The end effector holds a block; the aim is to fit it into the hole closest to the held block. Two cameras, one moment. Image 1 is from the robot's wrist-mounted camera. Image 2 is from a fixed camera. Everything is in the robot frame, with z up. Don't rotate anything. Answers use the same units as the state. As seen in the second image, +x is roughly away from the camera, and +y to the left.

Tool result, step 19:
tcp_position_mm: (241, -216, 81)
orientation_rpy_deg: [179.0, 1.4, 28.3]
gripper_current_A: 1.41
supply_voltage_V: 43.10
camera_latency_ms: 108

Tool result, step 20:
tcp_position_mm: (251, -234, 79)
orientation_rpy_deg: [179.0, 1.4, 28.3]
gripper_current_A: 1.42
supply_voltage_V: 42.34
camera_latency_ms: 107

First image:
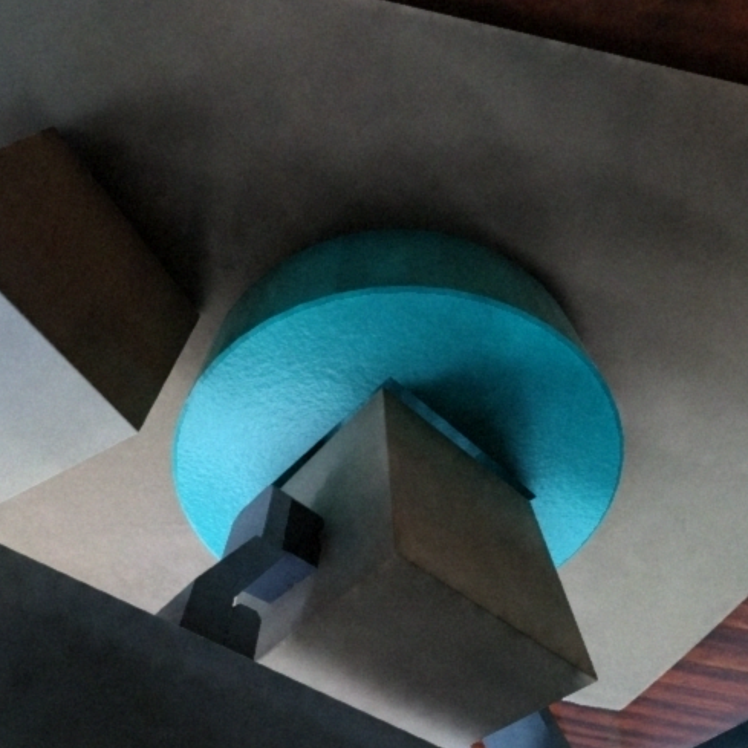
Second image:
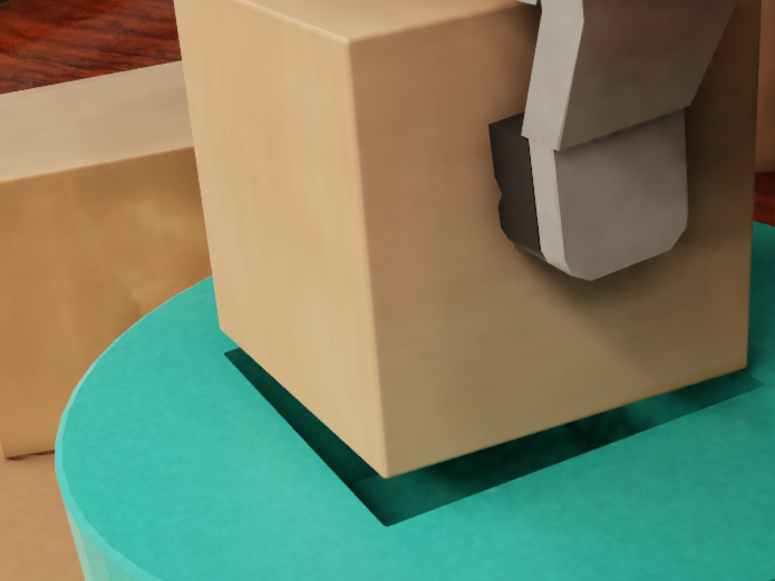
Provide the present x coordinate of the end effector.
251 mm
